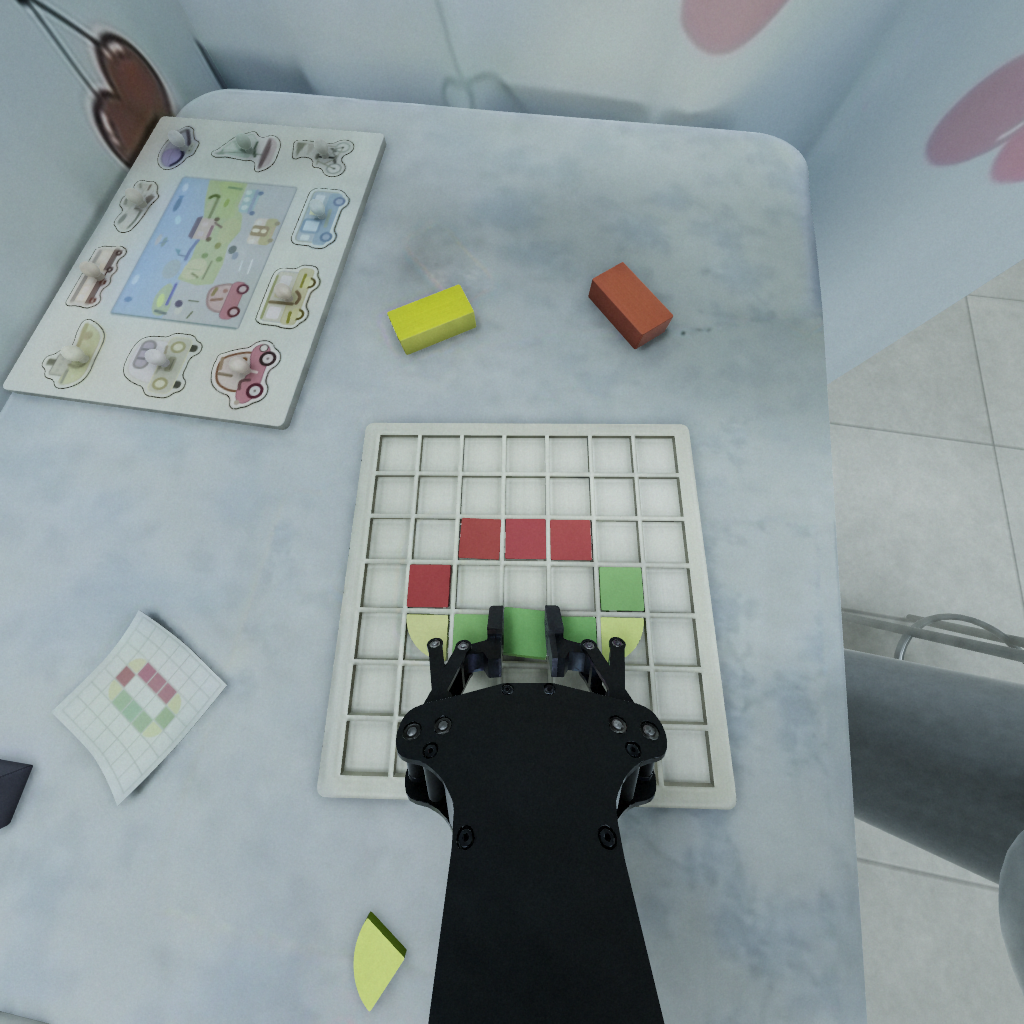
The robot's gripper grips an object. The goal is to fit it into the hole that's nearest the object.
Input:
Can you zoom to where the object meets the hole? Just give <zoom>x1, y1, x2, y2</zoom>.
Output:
<zoom>470, 570, 600, 700</zoom>
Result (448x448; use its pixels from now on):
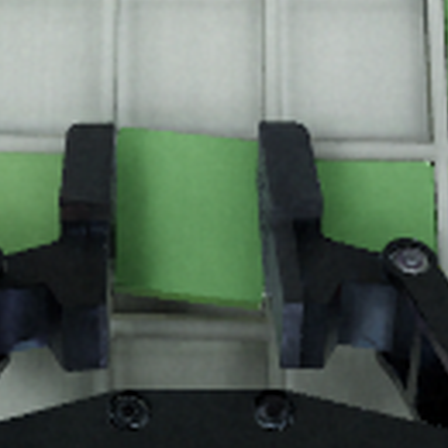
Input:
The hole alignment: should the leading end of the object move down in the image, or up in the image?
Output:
down
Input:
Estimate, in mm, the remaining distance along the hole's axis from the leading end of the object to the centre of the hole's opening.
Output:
Unclear from nearly end-on: roughly 4 to 24 mm. A side view would help.
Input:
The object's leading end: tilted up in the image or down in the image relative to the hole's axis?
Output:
down
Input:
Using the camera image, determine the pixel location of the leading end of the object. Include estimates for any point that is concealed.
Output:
x=186, y=217
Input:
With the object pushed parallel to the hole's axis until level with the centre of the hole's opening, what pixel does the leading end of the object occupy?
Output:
x=185, y=209
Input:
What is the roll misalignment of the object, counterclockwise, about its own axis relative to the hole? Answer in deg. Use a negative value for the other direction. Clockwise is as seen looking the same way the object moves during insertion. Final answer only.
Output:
-5
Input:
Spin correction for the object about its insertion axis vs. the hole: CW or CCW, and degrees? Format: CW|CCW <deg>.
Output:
CCW 5
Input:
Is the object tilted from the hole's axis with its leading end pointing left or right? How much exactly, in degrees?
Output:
Can't tell exactly from this view: somewhere between 11 degrees left and 19 degrees right. A closer look or another angle would help.
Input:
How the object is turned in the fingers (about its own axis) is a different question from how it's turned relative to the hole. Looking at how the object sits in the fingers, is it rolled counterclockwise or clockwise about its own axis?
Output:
clockwise
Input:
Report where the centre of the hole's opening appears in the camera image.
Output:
x=189, y=237
